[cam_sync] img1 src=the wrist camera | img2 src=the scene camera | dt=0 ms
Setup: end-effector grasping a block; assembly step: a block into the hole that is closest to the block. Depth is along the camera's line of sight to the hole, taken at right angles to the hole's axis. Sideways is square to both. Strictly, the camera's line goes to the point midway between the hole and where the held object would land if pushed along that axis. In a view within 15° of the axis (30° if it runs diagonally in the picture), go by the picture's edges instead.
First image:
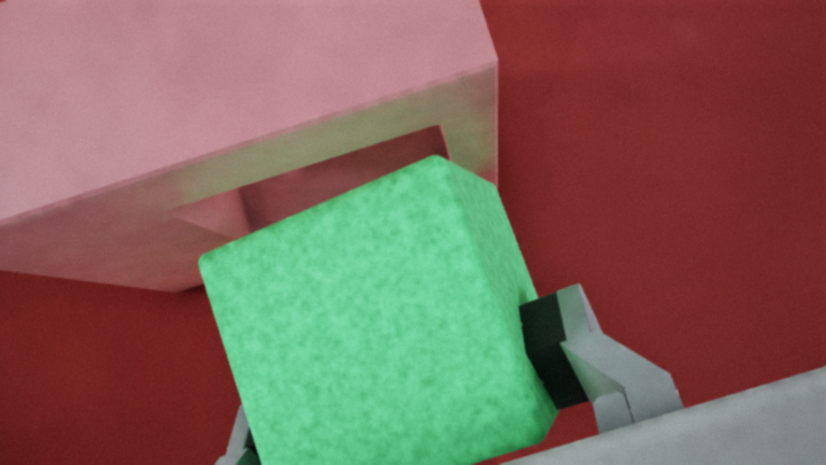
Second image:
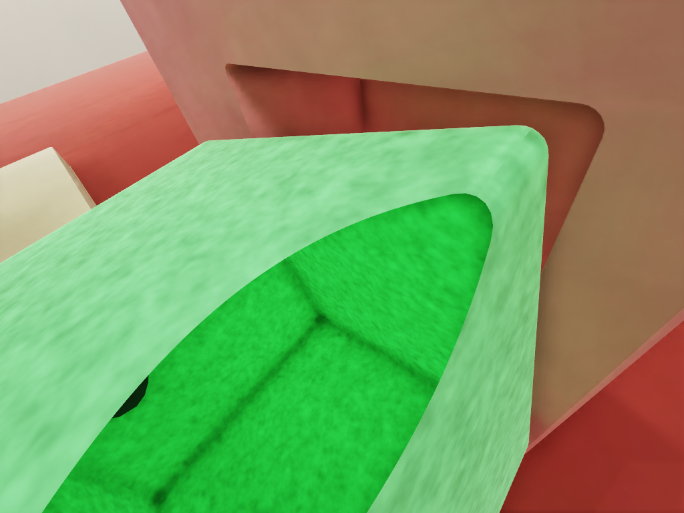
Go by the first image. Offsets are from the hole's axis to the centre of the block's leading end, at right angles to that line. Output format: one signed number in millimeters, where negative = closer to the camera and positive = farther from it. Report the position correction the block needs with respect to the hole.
-2.3
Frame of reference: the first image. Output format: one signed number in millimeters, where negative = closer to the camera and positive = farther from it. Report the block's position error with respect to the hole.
2.3
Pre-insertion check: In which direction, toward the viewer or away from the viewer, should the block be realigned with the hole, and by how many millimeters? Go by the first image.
Toward the viewer, 2.3 mm
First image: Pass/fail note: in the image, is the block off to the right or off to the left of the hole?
Off to the right
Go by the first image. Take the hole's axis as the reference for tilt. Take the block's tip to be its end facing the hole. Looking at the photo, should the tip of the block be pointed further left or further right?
It should be pointed further right.
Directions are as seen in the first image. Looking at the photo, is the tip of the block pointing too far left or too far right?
It's pointing too far left.
